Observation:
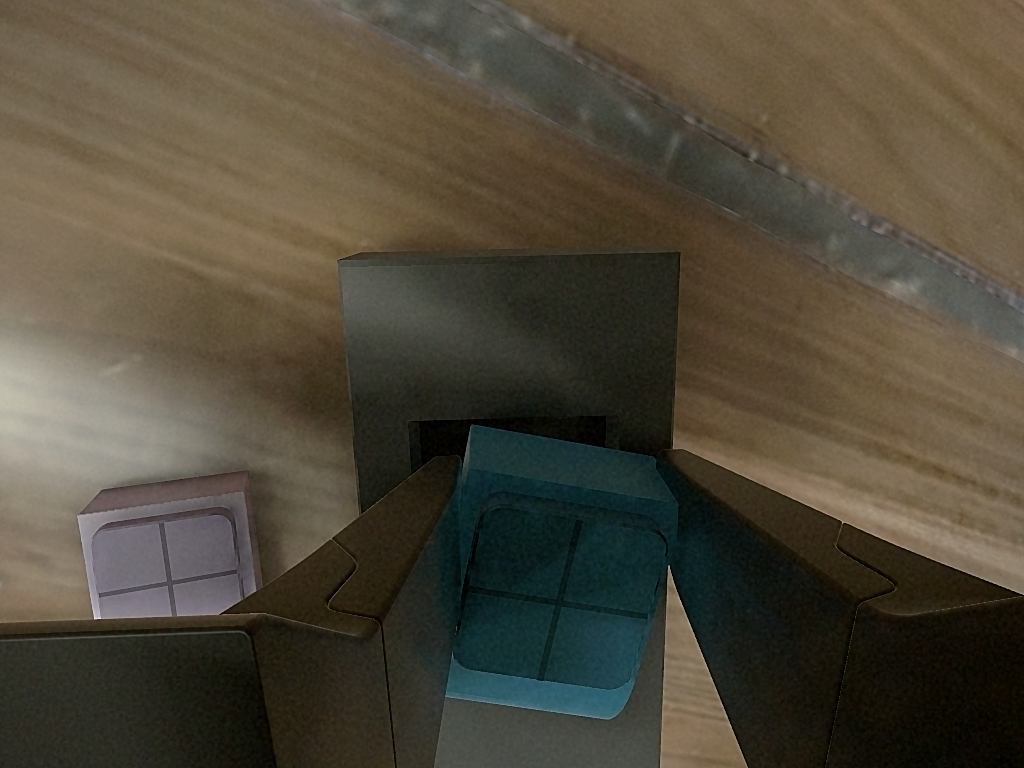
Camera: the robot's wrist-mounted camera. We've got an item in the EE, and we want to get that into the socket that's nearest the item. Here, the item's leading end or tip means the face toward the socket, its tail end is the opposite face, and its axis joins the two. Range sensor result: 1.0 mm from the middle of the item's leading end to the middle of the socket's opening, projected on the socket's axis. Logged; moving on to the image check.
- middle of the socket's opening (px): (516, 556)
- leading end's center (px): (534, 565)
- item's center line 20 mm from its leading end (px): (544, 635)
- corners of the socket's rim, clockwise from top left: (407, 421), (619, 415), (614, 677), (424, 683)
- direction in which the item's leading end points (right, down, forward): [-0.04, -0.26, 0.96]
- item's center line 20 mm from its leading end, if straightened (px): (541, 634)
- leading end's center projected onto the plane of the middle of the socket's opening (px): (534, 562)
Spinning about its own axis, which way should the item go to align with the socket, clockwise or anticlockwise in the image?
It should go anticlockwise.
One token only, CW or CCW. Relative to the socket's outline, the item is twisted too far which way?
CW
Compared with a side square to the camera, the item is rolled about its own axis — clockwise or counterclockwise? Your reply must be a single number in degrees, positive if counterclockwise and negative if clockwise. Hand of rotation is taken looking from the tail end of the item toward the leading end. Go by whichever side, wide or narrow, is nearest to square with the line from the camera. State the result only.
-19
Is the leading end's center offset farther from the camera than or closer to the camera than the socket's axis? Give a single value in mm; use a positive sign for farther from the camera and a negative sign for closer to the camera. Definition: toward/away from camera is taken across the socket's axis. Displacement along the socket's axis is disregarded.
1.4
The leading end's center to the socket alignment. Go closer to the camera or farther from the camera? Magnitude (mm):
closer, 1.4 mm
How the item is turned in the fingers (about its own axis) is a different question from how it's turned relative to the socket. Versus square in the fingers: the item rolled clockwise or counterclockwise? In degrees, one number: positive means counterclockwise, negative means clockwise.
-12
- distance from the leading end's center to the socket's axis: 3.3 mm
